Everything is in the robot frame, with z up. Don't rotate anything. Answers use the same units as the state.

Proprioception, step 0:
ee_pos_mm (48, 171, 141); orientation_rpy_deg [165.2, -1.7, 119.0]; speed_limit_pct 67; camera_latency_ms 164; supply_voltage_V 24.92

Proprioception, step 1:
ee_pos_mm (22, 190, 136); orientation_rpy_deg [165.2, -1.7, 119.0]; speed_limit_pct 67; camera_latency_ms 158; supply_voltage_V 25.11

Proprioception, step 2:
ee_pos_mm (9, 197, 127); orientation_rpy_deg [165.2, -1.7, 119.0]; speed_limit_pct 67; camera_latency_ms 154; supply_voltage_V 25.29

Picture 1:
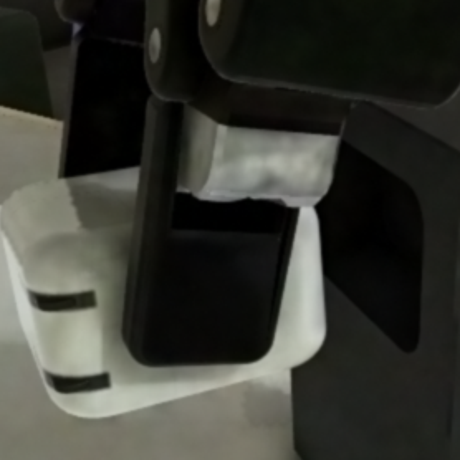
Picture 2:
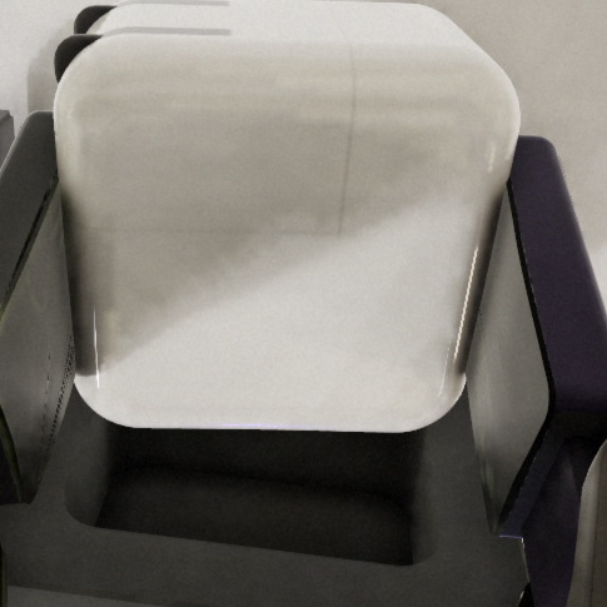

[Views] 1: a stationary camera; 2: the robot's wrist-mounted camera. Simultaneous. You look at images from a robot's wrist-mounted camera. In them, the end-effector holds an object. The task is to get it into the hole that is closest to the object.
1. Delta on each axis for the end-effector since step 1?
(-13, 7, -9)

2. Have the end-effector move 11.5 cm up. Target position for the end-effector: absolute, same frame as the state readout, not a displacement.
(9, 197, 242)

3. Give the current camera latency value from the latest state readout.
154 ms
